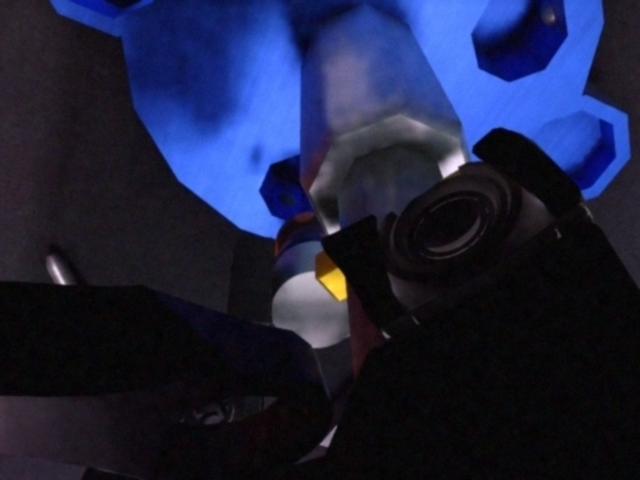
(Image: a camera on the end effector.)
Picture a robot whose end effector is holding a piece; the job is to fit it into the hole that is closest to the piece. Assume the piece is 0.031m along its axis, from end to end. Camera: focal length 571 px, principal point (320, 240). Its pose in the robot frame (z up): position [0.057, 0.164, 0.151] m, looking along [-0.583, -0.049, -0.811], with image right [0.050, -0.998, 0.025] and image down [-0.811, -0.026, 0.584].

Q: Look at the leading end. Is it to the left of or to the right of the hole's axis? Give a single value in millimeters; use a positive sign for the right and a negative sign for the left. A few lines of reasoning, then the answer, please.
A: Leading end at (311, 242), hole at (300, 190)
Gap along the axis ≈ 5.5 mm
Pushed straight in, it lands at (311, 230)
Its miss has a component of 10.4 px to the right
Scale that way ≈ 4.05 px/mm
Offset = 10.4 / 4.05 = 2.6 mm
So: 2.6
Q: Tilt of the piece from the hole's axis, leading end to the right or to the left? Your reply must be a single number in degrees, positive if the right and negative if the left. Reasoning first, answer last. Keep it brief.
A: Leading end at (311, 242)
30 mm back along its center line: (316, 308)
If it were straight, that would be at (313, 329)
The difference has a component of 2.3 px to the right
At about 4.99 px/mm, that's 2.3 / 4.99 = 0.5 mm
Its tail end leans asin(0.5 / 30) = 1° that way, so its leading end points to the left
So: -1
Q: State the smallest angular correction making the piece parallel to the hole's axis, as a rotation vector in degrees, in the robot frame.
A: [0, -10, 0]
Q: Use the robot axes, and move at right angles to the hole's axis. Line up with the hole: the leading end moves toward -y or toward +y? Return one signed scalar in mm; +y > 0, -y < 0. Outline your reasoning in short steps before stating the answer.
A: Move to the right ≈ -2.6 mm, along [0.04, -1.00, 0.00]
Move away from the viewer ≈ -11.5 mm, along [-1.00, -0.04, 0.00]
y: -2.6 × -1.0 + -11.5 × -0.04 = 3.1 mm
So: 3.1
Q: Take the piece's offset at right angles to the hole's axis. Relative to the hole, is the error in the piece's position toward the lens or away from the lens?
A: Away from the lens
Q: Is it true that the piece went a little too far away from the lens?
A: Yes
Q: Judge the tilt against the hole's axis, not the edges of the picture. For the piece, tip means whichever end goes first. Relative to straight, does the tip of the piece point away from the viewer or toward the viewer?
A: away
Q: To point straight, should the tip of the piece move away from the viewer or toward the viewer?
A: toward
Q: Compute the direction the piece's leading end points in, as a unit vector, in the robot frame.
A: [-0.18, 0.01, -0.98]
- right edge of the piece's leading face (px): (348, 242)
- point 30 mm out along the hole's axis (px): (300, 268)
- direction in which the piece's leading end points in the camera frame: [-0.04, -0.43, 0.90]
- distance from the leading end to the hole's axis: 11.8 mm
